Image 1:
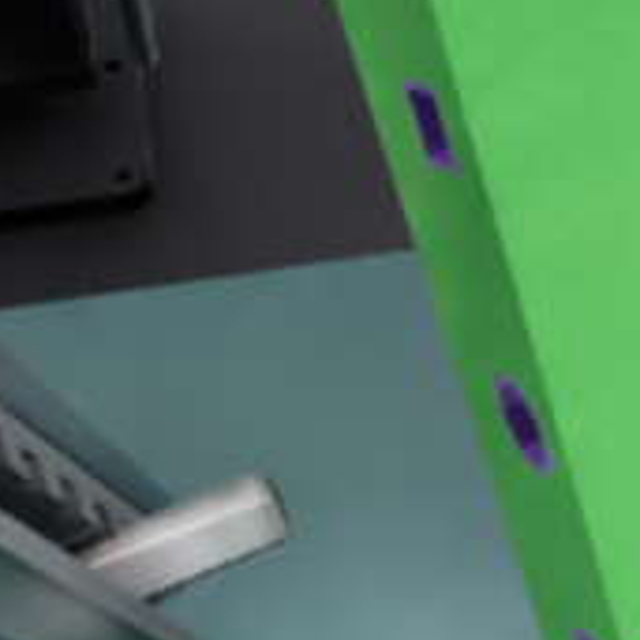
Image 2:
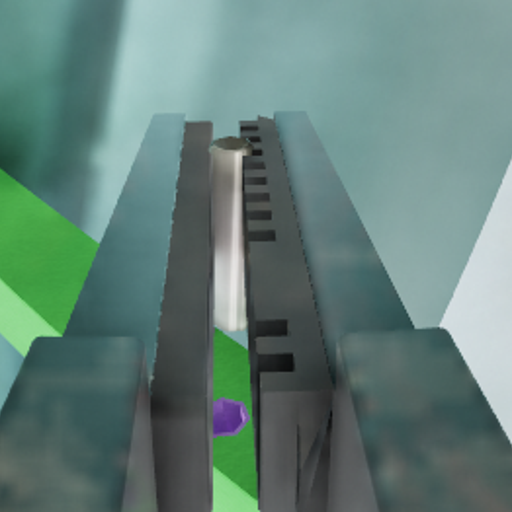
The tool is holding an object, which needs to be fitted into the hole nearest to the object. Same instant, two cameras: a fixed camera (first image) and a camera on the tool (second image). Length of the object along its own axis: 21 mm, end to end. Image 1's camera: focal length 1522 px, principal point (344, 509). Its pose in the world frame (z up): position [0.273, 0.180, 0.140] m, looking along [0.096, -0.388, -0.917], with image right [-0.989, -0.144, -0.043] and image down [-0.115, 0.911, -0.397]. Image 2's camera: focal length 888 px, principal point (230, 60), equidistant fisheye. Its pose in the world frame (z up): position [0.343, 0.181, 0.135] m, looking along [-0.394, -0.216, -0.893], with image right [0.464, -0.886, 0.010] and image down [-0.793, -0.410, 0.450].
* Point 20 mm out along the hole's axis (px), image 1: (176, 583)
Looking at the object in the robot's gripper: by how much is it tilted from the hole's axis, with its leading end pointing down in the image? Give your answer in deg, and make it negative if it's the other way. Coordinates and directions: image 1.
1.3
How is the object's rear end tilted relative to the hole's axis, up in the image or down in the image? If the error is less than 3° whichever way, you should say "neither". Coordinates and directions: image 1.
neither
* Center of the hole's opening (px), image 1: (522, 425)
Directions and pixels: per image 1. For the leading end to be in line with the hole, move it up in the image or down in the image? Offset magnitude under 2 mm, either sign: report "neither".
neither
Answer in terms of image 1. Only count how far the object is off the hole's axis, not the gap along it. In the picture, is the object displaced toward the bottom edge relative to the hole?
No
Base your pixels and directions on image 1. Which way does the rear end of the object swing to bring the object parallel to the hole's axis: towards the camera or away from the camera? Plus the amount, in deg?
Towards, 11.1°
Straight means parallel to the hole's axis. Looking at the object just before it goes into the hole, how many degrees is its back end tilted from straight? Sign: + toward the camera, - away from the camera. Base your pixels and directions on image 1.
-11.1°
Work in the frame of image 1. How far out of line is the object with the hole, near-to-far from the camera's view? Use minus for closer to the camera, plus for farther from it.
+3 mm
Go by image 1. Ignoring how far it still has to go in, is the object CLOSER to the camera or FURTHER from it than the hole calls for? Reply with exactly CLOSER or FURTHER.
FURTHER
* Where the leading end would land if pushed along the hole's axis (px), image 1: (497, 405)
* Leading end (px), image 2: (233, 322)
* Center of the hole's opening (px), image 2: (223, 417)
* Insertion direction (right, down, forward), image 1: [0.90, -0.41, 0.14]
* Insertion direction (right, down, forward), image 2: [0.11, 0.89, 0.45]
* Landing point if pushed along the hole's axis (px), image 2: (245, 401)
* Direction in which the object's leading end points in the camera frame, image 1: [0.92, -0.39, -0.06]
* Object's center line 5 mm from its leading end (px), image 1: (194, 540)
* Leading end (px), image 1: (279, 504)
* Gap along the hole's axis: 13 mm
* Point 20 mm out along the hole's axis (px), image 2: (200, 291)
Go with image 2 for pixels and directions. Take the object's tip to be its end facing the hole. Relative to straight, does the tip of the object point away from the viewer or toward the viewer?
toward
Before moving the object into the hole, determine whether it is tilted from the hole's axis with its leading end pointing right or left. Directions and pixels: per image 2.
Left
